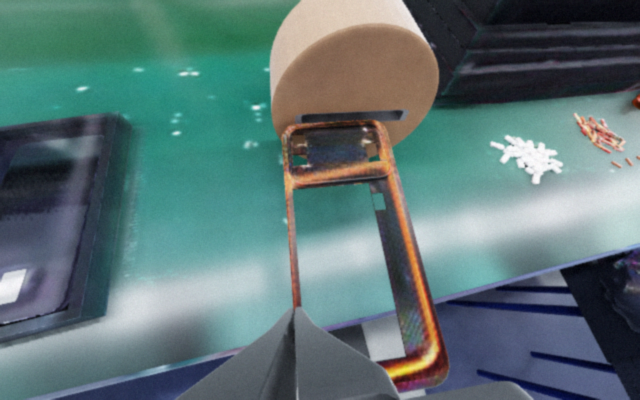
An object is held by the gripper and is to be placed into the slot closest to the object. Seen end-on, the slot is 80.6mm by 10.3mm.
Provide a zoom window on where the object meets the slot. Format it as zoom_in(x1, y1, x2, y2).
zoom_in(190, 70, 520, 400)
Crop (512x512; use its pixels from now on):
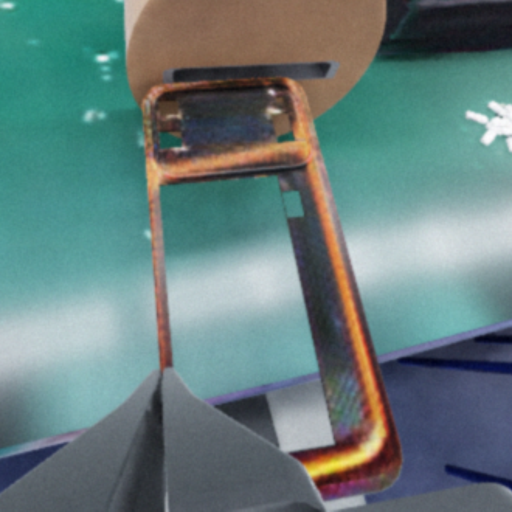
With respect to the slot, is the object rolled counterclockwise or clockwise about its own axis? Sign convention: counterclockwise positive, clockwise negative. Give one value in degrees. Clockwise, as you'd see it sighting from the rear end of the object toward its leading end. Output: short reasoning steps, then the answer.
Across its leading end, its midline runs from (154, 88) to (286, 80)
Matched to the slot, that would run from (154, 88) to (286, 81)
So it's rolled about 1° counterclockwise
Answer: 1
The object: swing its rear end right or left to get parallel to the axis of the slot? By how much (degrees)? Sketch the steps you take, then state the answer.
Leading end at (221, 84)
50 mm back along its center line: (237, 175)
If it were straight, that would be at (239, 170)
The difference has a component of 3.8 px left
At about 2.29 px/mm, that's 3.8 / 2.29 = 1.7 mm
Its rear end leans asin(1.7 / 50) = 2° that way, so its leading end points right
Answer: 2° right
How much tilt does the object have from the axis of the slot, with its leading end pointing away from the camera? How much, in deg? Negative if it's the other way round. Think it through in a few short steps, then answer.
If it were straight, the object would be seen about 46° from end-on
It's seen about 51° from end-on
Its rear end leans 51 - 46 = 5° away from the camera, so its leading end points towards the camera
Answer: -5
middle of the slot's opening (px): (252, 73)
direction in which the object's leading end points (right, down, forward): [-0.12, -0.93, 0.34]
